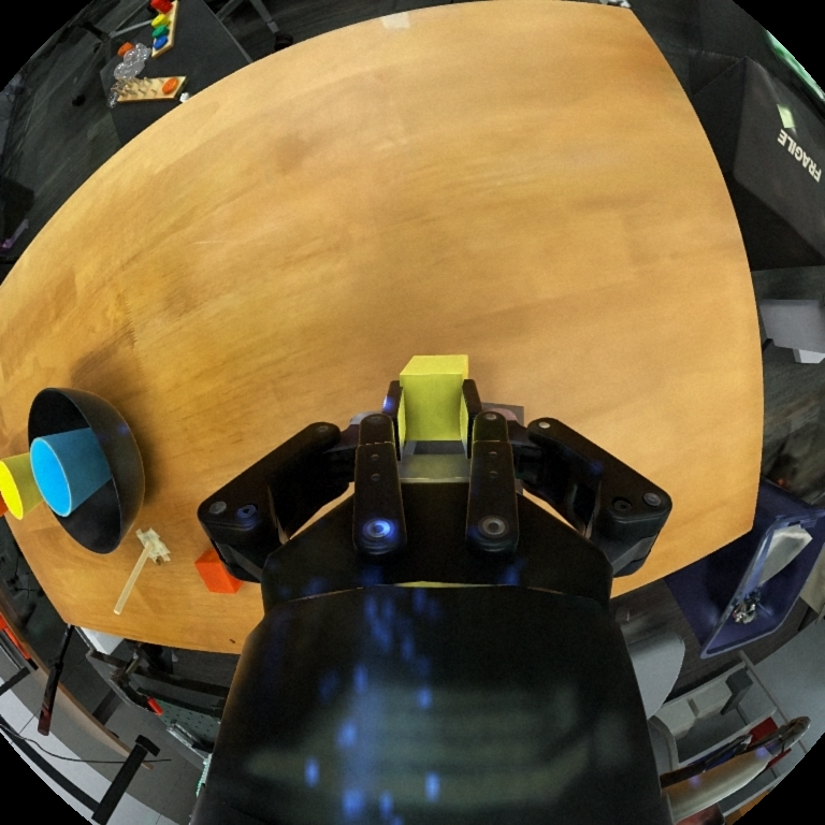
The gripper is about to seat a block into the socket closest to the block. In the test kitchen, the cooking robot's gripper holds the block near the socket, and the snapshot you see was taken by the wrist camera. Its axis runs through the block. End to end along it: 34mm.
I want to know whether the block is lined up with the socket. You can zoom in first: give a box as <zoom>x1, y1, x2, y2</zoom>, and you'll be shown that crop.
<zoom>390, 350, 520, 480</zoom>
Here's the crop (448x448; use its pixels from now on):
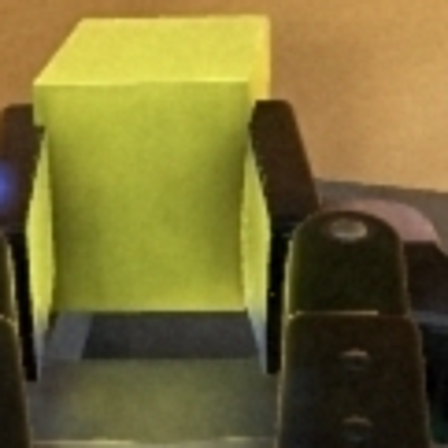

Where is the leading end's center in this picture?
(163, 265)

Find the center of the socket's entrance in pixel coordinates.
(166, 282)

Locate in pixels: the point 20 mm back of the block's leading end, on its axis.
(160, 139)

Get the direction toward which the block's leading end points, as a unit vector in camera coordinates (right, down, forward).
[0.05, 0.90, 0.44]

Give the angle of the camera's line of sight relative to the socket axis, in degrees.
43

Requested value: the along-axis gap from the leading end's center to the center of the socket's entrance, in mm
3.8

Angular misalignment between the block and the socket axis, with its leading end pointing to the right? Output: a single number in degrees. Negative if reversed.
-1

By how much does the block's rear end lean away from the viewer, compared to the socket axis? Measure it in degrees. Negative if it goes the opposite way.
18

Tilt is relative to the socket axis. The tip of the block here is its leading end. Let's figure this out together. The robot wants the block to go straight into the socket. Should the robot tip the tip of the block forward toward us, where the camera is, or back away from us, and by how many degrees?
Back away from us, 18 degrees.

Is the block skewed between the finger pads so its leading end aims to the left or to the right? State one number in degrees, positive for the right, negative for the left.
0
